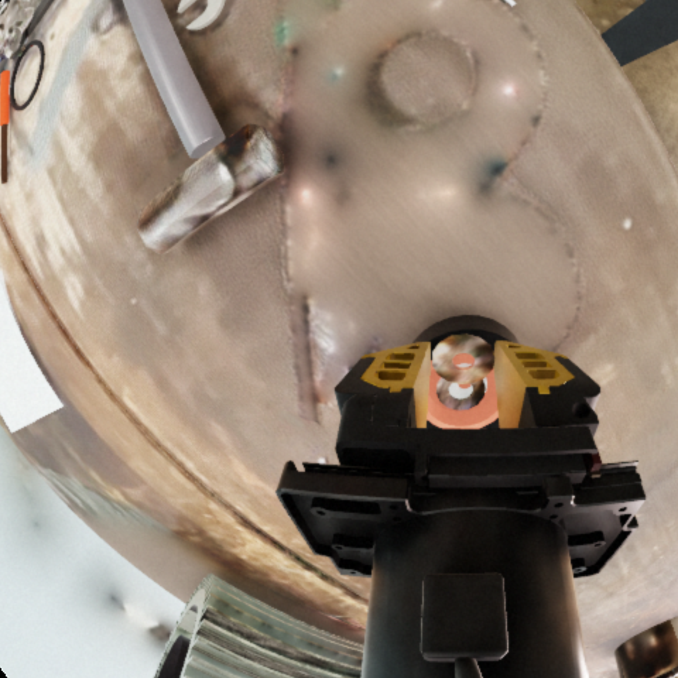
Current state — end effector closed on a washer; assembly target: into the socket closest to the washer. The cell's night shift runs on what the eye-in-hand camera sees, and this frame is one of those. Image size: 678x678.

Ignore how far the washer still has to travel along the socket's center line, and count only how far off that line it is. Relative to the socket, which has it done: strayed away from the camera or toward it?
toward
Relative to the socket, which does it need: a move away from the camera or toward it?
away
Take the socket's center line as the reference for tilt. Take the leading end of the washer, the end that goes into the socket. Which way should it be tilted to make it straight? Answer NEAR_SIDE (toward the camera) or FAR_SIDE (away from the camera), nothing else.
FAR_SIDE
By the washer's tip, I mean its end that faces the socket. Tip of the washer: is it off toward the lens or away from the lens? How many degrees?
Toward the lens, 12°
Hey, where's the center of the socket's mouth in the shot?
(464, 392)
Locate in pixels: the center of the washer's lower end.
(463, 358)
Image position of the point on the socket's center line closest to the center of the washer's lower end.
(464, 396)
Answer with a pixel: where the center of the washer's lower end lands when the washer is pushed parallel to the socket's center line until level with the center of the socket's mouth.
(463, 354)
